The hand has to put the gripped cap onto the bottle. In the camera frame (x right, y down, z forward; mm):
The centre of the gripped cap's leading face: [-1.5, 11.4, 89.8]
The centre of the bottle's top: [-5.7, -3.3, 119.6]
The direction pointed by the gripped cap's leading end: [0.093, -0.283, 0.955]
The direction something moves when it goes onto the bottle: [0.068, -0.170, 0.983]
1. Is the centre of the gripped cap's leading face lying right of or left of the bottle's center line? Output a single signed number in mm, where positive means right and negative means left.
6.3

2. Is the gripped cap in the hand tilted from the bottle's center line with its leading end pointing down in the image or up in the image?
Up

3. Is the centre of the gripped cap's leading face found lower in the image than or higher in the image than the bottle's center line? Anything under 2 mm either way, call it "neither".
Lower

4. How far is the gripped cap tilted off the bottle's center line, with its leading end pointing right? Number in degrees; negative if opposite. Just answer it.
1.5
